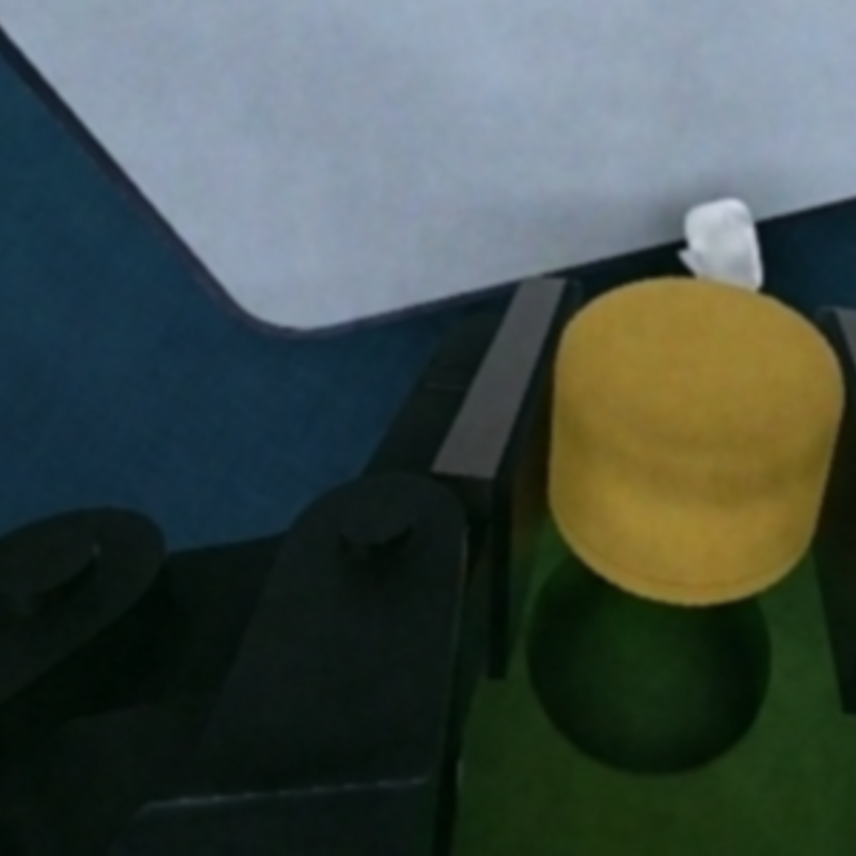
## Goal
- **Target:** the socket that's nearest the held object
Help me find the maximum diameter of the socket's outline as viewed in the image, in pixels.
251
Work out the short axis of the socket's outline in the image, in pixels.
237
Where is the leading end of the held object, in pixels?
(683, 481)
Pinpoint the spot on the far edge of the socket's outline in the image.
(669, 533)
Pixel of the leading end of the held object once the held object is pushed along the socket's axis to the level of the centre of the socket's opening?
(649, 660)
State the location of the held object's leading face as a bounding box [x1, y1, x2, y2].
[547, 390, 817, 606]
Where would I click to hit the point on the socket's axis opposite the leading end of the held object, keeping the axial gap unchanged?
(682, 458)
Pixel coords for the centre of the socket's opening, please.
(650, 635)
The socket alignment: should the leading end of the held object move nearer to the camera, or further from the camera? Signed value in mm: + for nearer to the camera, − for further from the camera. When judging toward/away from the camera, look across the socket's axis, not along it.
-3.4
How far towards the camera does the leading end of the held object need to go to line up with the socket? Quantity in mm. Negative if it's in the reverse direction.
-3.4
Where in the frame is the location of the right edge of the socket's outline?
(771, 663)
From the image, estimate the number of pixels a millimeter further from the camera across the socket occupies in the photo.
7.0
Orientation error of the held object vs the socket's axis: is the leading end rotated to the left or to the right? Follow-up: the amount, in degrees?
1.7° right
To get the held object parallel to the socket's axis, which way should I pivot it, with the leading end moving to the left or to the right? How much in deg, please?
1.7° left
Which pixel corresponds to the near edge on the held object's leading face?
(661, 604)
